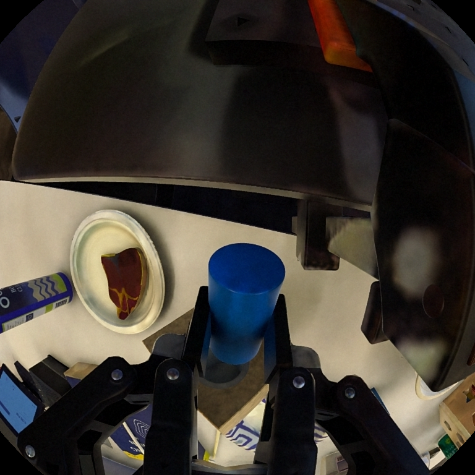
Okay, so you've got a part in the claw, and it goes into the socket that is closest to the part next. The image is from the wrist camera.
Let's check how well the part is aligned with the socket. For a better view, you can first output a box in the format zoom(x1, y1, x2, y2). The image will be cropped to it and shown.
zoom(170, 230, 350, 410)
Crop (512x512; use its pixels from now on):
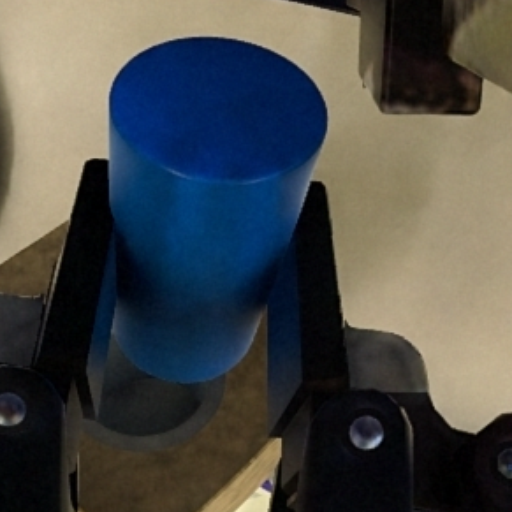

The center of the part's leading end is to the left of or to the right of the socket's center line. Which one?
right

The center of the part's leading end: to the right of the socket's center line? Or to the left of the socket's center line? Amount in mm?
right, 10.6 mm

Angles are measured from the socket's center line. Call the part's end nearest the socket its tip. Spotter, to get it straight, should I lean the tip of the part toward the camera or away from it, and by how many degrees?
Toward the camera, 3°

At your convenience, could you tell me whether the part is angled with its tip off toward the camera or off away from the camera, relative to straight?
Away

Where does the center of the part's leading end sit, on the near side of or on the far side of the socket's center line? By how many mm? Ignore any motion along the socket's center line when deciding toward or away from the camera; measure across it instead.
far side, 0.1 mm

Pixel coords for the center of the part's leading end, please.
(183, 319)

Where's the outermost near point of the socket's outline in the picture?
(148, 435)

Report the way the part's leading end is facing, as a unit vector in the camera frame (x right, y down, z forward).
[-0.08, 0.83, 0.54]

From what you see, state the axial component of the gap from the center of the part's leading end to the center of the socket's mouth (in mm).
24.5 mm

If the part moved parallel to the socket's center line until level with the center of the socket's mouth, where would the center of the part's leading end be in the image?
(186, 370)
